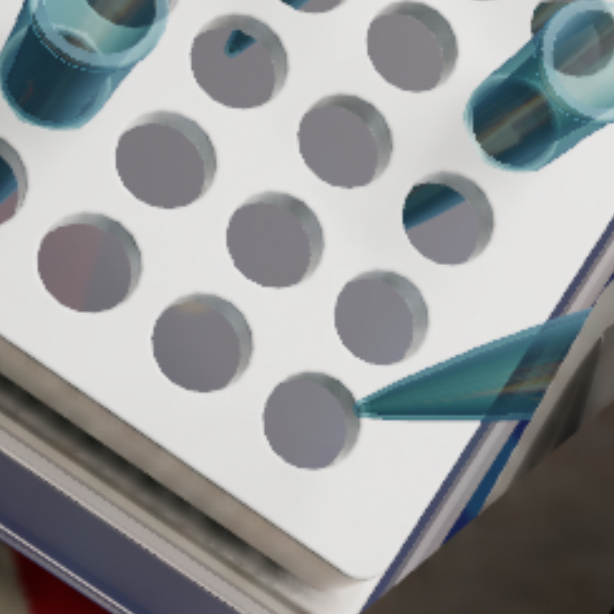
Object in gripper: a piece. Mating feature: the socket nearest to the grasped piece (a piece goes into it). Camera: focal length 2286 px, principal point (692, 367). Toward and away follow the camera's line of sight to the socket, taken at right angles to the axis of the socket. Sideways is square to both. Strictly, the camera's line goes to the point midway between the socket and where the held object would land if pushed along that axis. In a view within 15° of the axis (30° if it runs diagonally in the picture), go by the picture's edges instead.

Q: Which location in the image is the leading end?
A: (361, 408)
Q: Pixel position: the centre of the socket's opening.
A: (312, 420)
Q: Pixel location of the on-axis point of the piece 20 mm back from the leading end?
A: (461, 388)
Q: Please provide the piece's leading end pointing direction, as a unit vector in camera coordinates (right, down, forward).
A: [-0.48, 0.09, 0.87]
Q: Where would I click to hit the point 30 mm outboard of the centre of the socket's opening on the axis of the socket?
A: (429, 358)
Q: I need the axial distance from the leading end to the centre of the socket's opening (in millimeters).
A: 5
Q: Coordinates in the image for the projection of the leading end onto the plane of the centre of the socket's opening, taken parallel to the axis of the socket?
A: (344, 417)
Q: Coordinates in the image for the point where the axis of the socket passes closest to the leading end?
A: (328, 411)
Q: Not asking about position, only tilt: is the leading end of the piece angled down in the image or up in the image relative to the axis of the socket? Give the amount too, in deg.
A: 6° up
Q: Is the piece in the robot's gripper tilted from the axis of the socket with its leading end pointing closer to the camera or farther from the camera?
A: closer
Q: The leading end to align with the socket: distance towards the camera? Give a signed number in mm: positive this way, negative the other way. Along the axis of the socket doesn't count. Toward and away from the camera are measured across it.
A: 2
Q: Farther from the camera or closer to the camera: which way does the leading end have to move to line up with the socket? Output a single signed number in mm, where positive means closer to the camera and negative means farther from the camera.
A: 2
